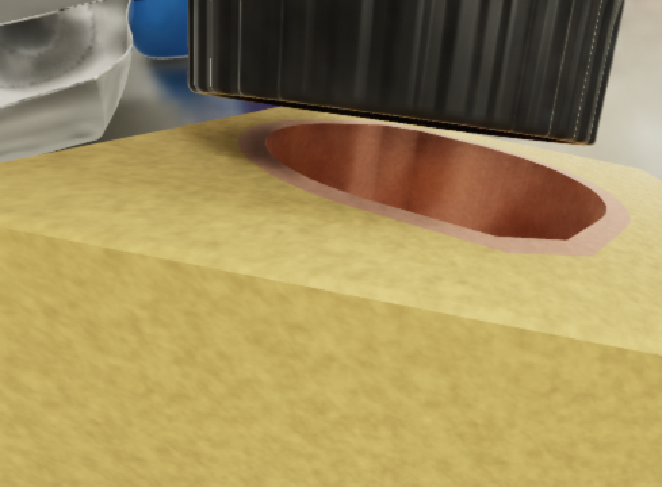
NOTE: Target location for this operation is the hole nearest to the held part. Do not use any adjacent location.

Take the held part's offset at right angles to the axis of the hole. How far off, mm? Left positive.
9.1 mm
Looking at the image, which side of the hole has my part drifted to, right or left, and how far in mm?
Left, 9.1 mm
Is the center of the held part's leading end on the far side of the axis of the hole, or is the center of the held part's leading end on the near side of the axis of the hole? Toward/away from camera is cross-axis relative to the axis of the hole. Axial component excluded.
near side
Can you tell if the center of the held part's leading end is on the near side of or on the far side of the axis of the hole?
near side
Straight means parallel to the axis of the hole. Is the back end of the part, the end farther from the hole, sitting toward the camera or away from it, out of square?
Away from it
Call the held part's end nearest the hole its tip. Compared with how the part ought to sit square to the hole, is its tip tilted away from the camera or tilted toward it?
Toward it
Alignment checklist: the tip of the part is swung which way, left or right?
right
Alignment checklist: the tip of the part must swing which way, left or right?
left
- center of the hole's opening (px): (441, 162)
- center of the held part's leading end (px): (402, 122)
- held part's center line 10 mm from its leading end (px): (408, 65)
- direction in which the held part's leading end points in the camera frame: [-0.13, 0.96, 0.27]
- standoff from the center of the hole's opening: 7.6 mm
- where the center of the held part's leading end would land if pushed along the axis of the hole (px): (396, 161)
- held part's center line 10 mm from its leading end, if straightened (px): (411, 65)
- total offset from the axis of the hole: 11.8 mm
